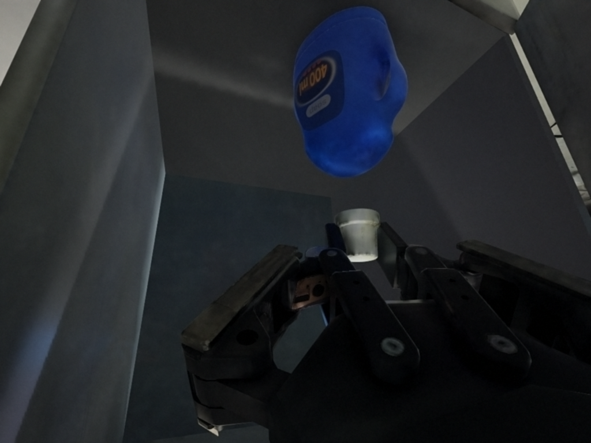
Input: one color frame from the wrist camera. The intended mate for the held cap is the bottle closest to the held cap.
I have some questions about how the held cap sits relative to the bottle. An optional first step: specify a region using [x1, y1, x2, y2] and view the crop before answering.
[280, 120, 440, 280]
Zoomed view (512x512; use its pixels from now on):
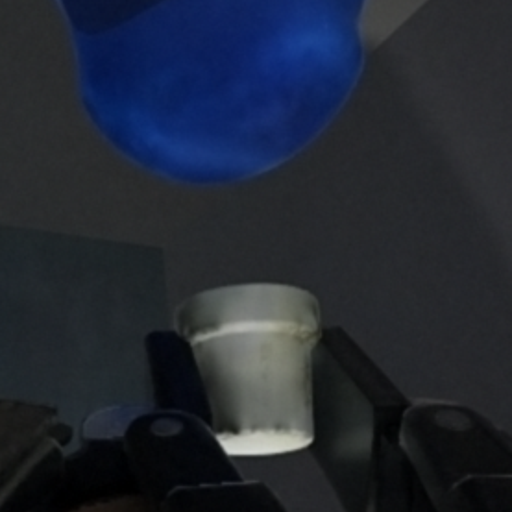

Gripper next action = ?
Swing the held cap's rear end 2.4° right, pivoting on its leading end. Move the held cap 2.3 mm right and 4.8 mm to the near side. Then guide it straight on.

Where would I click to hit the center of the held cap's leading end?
(244, 308)

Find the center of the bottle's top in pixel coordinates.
(239, 163)

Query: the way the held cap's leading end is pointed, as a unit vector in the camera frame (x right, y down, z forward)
[0.00, -0.94, 0.33]

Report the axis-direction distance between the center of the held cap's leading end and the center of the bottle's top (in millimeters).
27.0

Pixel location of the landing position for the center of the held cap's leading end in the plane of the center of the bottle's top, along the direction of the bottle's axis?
(228, 178)

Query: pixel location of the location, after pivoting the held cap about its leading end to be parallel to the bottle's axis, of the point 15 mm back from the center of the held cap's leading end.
(254, 388)

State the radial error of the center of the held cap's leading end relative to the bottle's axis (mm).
5.3
